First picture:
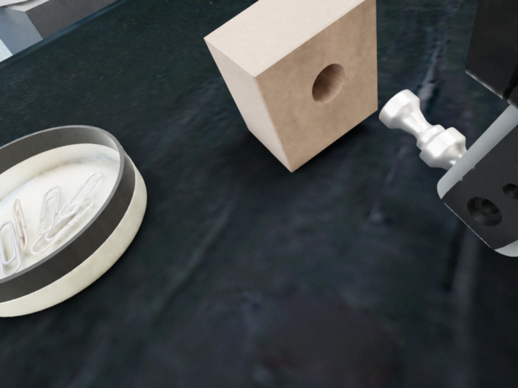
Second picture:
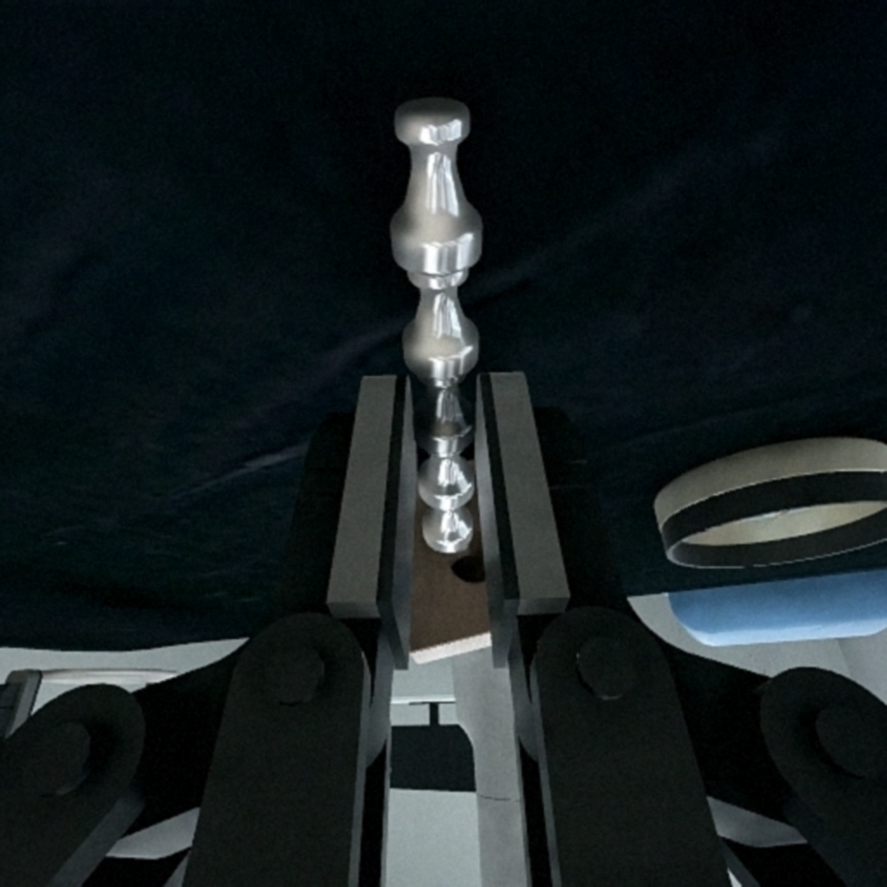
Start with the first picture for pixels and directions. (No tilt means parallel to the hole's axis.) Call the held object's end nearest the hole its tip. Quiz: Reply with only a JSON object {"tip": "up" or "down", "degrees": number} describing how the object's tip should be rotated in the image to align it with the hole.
{"tip": "down", "degrees": 9.9}
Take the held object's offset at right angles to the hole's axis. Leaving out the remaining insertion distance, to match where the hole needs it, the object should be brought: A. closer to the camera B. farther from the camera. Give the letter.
A
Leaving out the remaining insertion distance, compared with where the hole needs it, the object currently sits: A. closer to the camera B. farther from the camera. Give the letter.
B
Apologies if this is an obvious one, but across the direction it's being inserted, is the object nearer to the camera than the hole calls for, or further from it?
further
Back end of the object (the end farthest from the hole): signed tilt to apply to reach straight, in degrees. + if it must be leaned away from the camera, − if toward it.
-10.0°
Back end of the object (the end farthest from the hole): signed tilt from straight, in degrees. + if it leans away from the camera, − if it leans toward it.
10.0°
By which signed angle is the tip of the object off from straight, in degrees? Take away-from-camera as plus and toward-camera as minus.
-10.0°
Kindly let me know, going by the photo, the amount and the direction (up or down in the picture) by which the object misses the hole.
Up, 4 mm
